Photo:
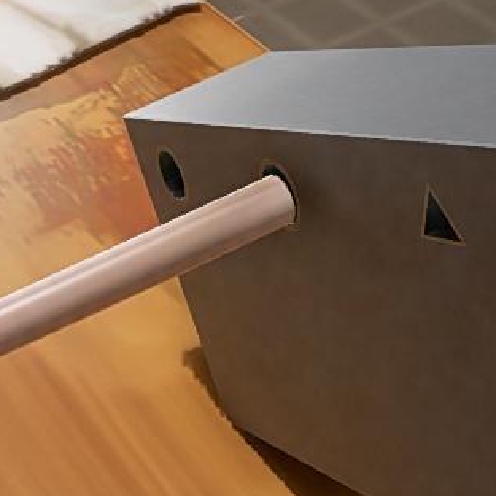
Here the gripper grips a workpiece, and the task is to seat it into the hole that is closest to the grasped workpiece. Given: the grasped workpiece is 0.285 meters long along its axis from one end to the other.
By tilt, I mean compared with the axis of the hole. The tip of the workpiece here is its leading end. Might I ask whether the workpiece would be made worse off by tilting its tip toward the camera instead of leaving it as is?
Yes

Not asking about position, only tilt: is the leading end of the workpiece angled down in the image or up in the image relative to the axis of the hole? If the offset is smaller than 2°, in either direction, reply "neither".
neither

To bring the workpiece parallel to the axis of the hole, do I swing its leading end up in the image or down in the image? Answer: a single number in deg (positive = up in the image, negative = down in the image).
1

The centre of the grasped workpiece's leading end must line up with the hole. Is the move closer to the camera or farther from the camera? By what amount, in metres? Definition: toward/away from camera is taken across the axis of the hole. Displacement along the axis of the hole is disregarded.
0.0091 m farther

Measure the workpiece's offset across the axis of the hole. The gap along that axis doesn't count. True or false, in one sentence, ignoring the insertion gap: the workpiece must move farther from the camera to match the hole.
True, it must move farther from the camera.
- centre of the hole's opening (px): [279, 194]
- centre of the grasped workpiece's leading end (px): [283, 198]
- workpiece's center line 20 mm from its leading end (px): [182, 242]
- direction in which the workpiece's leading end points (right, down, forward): [0.91, -0.40, 0.15]
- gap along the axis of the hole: 0.0039 m
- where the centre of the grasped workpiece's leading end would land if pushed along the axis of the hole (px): [302, 189]
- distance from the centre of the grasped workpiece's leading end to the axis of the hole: 0.0092 m
